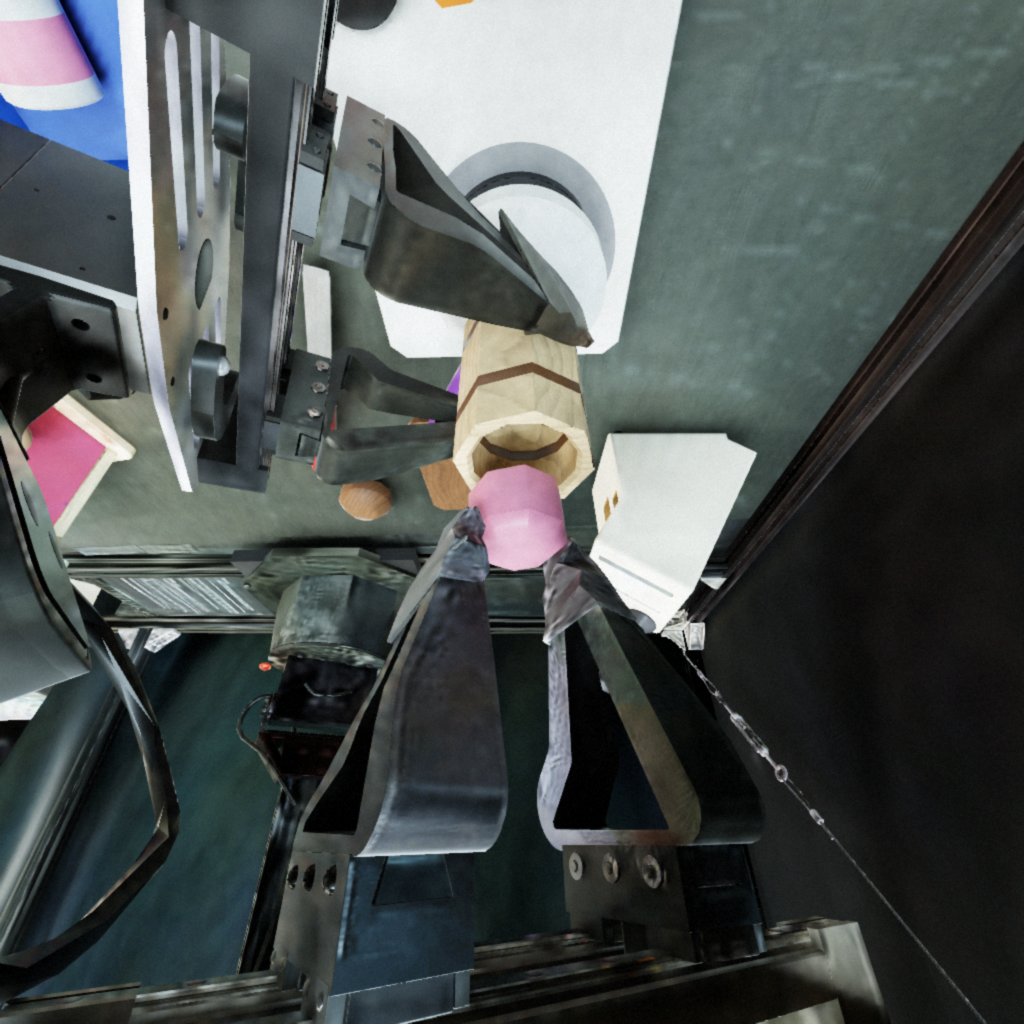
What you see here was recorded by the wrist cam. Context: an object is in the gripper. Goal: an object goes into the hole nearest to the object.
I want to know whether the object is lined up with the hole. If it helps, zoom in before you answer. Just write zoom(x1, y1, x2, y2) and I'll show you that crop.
zoom(400, 400, 630, 630)
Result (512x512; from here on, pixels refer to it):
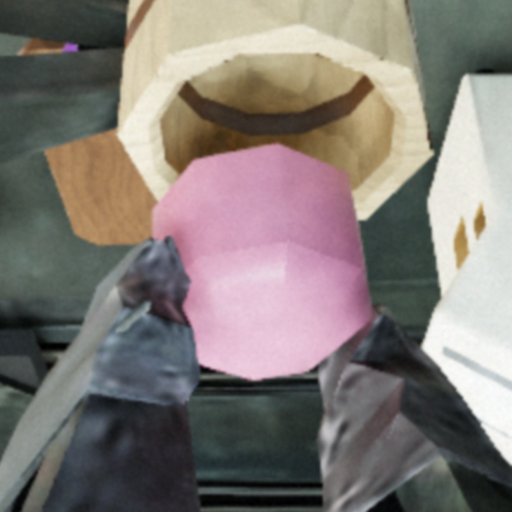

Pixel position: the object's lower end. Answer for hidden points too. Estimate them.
(255, 192)

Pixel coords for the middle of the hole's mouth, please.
(278, 144)

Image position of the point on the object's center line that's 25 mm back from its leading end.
(267, 340)

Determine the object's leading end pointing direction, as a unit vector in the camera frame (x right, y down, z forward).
[-0.06, -0.79, 0.62]

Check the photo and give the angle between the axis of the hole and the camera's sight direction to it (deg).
49°

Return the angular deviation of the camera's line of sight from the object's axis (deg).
49°

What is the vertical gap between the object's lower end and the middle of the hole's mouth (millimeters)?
5.9 mm

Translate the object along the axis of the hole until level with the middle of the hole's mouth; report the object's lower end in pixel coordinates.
(255, 160)

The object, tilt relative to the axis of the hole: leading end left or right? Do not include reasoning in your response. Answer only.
Left

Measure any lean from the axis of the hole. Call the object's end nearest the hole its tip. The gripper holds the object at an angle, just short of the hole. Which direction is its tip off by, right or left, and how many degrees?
Left, 3 degrees

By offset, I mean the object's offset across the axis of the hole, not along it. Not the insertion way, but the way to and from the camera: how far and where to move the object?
3.4 mm closer to the camera

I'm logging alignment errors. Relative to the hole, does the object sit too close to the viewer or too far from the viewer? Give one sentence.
It sits too far from the viewer.

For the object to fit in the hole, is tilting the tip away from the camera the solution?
No

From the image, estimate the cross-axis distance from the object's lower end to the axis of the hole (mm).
4.8 mm
